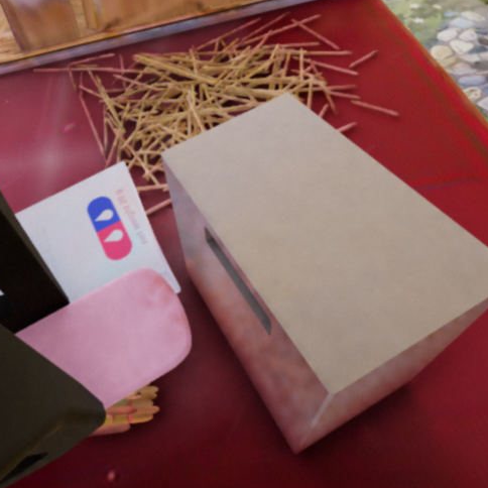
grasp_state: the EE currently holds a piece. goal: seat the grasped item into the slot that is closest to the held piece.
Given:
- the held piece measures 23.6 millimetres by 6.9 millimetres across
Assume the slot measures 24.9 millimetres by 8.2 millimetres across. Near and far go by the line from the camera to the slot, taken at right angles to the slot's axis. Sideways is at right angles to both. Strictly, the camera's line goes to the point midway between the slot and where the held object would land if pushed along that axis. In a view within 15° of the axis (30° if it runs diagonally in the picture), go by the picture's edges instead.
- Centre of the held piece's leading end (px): [179, 300]
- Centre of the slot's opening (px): [234, 276]
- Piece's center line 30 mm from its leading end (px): [68, 364]
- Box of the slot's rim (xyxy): [203, 223, 271, 336]
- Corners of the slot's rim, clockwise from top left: [203, 223], [271, 321], [270, 336], [206, 241]
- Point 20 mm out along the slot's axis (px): [152, 321]
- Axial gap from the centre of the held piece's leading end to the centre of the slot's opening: 0.012 m
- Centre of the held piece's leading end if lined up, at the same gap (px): [186, 302]
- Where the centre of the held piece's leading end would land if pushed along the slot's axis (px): [221, 278]
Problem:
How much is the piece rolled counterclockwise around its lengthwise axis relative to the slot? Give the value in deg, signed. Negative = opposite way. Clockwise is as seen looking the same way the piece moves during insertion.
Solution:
-14
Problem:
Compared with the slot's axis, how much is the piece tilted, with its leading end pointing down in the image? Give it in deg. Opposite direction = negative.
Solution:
-1
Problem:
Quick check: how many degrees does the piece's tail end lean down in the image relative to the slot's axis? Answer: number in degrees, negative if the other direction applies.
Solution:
1
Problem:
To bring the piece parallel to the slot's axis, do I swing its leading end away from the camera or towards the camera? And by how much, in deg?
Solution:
Away, 1 degree
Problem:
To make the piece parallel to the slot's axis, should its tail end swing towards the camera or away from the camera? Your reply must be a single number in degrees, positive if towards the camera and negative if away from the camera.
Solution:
1
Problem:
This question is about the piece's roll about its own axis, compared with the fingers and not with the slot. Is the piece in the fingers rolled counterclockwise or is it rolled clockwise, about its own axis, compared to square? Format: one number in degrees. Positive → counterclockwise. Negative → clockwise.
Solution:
-14
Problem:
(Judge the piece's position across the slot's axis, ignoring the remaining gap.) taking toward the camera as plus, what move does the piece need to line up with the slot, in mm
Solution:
+14 mm
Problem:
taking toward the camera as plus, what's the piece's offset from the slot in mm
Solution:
-14 mm
